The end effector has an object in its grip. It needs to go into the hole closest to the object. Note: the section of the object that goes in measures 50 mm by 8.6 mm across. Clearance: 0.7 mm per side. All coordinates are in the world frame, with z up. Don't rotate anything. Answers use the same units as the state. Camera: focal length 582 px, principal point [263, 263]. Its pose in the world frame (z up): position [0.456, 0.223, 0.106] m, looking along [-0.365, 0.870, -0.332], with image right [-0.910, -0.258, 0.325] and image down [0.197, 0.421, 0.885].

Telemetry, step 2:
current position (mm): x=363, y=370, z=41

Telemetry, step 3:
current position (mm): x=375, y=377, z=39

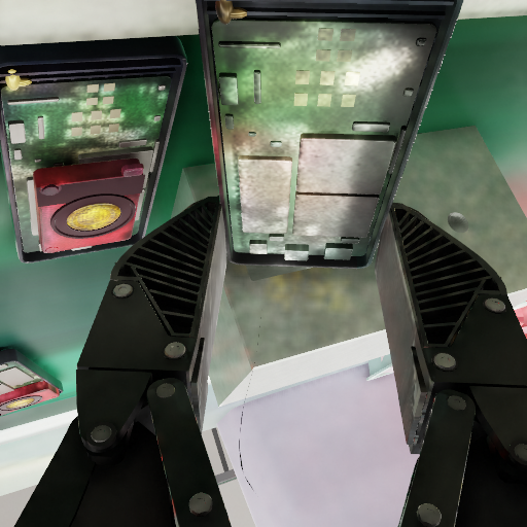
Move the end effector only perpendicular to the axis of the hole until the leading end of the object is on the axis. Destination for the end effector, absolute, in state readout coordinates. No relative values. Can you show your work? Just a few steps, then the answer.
Now at x=375, y=377, z=39
Move by x=-10, y=0, z=-4
x: 375 - 10 = 365
y: 377 + 0 = 377
z: 39 - 4 = 35
Final answer: x=365, y=377, z=35
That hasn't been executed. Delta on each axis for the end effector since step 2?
x=12, y=7, z=-2
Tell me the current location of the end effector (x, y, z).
x=375, y=377, z=39
